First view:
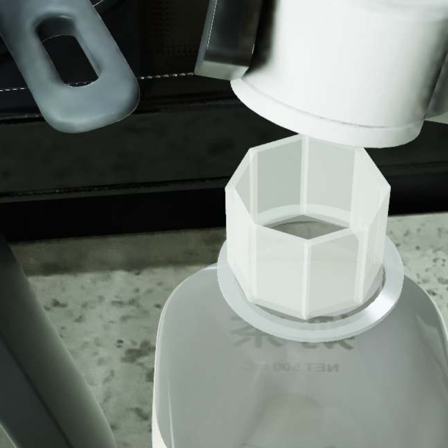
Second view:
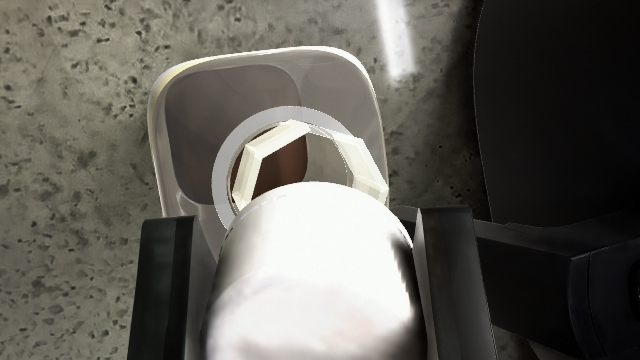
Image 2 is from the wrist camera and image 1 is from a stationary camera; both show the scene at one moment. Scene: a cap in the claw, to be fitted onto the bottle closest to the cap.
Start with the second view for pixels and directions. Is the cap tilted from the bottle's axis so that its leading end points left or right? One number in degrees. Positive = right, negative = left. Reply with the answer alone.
13
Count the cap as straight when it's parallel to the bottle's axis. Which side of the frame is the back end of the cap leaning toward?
Left
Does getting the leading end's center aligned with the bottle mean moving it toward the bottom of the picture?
no
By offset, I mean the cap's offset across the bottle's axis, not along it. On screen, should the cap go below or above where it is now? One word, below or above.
above
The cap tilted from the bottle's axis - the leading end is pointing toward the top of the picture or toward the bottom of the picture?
up
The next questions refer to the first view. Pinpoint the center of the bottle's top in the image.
[306, 186]
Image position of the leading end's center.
[323, 104]
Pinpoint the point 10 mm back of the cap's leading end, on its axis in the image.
[341, 48]
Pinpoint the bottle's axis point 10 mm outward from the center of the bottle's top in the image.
[307, 141]
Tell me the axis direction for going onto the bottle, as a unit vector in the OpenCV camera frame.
[0.16, 0.67, 0.72]
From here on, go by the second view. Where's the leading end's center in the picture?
[318, 266]
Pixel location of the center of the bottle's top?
[316, 199]
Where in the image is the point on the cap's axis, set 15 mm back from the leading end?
[315, 325]
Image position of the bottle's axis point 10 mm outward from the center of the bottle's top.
[329, 209]
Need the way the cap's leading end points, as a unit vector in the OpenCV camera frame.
[0.02, -0.44, 0.90]
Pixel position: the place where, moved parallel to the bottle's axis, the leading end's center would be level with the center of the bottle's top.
[306, 252]
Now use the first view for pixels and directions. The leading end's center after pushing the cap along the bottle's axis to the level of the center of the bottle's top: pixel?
[322, 148]
